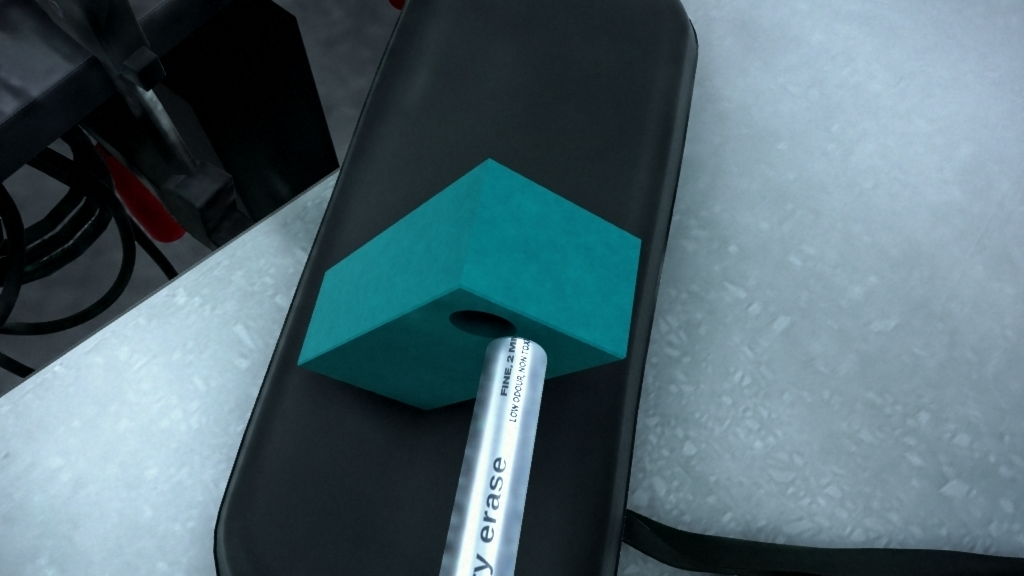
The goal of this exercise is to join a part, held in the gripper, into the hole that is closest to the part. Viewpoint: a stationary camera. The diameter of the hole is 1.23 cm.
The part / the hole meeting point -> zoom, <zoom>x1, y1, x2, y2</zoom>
<zoom>360, 230, 680, 550</zoom>
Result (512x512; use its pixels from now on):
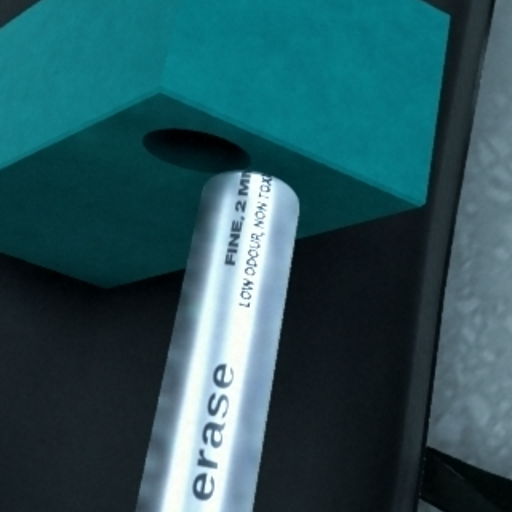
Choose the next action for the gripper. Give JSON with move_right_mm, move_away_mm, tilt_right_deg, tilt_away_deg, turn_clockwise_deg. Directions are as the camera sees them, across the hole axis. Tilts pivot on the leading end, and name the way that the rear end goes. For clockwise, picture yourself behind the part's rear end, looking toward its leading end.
{"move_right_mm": -6.7, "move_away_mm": 6.3, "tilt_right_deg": 0, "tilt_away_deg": 11, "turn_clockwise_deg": 0}
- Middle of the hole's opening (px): (196, 151)
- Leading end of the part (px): (252, 193)
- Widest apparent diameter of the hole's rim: 111 px
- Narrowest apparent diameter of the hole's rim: 39 px
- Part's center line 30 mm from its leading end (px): (201, 471)
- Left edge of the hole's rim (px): (142, 140)
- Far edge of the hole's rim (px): (194, 170)
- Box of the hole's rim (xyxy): [142, 128, 250, 173]
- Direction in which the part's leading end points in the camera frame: [0.16, -0.80, 0.57]
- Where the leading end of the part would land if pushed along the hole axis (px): (261, 143)
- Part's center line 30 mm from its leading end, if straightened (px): (195, 485)
